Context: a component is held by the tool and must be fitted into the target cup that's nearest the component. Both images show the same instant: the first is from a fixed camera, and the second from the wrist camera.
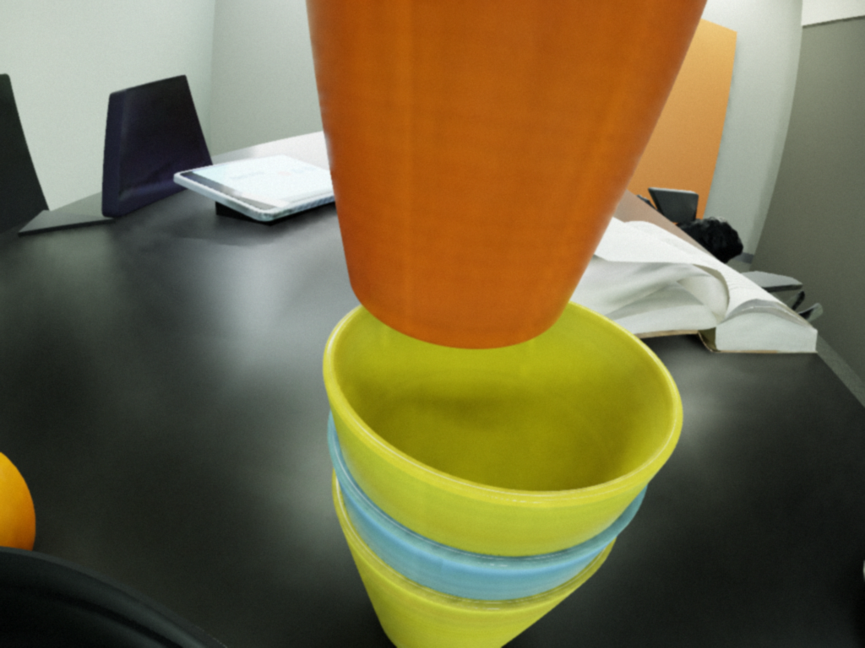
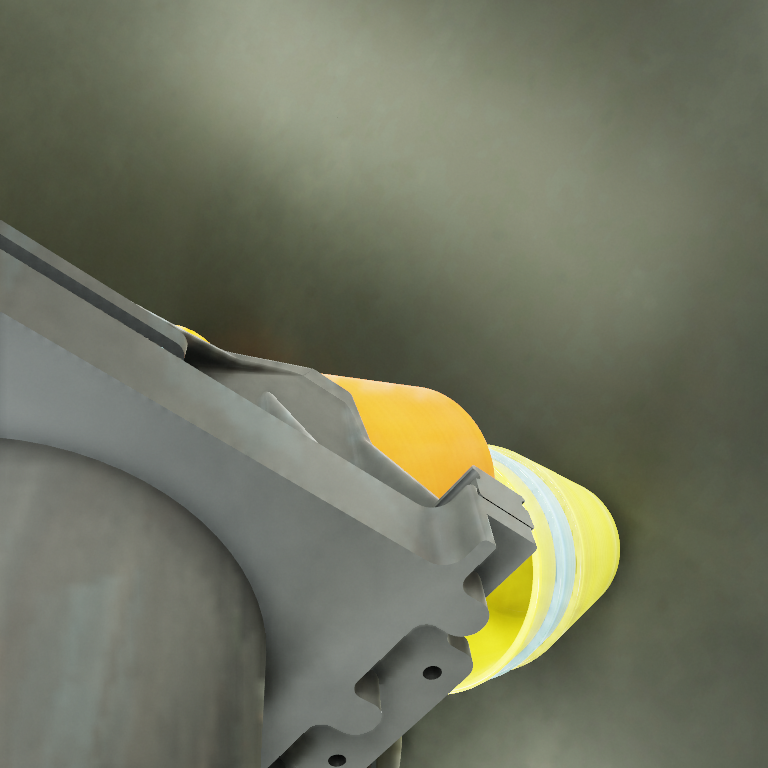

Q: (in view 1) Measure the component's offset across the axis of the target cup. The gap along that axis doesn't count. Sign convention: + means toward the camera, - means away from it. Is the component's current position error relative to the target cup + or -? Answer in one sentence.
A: The error is -.
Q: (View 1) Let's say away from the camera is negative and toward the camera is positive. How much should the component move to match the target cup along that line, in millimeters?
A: +23 mm
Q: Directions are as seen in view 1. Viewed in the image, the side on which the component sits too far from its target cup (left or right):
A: Left
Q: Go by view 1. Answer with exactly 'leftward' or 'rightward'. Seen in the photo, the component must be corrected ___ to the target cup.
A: rightward
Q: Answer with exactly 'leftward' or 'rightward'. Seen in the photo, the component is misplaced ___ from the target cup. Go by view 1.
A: leftward
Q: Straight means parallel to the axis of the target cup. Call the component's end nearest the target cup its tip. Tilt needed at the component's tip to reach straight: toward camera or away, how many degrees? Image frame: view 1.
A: Toward, 10.6°
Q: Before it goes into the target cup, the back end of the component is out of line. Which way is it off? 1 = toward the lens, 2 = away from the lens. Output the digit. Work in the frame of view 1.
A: 1
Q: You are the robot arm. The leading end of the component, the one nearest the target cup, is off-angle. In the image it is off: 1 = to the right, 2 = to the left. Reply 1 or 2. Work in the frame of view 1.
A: 2
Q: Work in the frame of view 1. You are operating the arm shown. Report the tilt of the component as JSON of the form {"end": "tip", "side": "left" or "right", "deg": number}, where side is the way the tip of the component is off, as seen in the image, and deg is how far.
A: {"end": "tip", "side": "left", "deg": 2.0}
